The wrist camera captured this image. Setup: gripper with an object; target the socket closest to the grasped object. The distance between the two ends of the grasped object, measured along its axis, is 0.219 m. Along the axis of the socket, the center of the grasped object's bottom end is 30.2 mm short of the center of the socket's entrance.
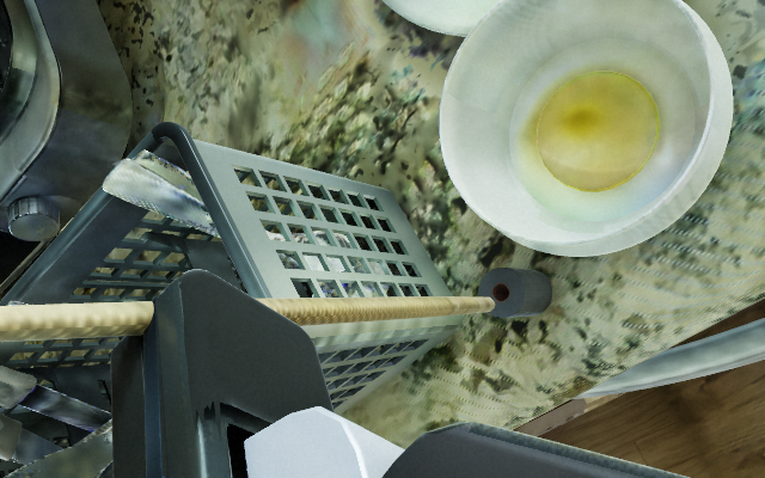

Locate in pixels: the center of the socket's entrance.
(501, 292)

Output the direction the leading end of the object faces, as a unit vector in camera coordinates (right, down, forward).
[0.34, 0.08, 0.94]

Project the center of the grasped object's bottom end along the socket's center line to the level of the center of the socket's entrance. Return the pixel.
(518, 303)

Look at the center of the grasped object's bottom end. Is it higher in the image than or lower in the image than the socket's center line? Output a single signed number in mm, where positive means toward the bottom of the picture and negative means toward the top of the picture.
4.6

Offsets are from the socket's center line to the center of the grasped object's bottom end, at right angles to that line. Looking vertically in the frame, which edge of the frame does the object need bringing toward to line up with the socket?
The top edge

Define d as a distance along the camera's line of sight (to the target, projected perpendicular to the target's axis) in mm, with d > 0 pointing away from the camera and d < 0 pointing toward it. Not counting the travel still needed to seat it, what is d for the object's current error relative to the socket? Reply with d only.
-7.5

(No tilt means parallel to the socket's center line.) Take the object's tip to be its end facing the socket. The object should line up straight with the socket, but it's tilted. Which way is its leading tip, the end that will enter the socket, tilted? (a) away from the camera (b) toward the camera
a
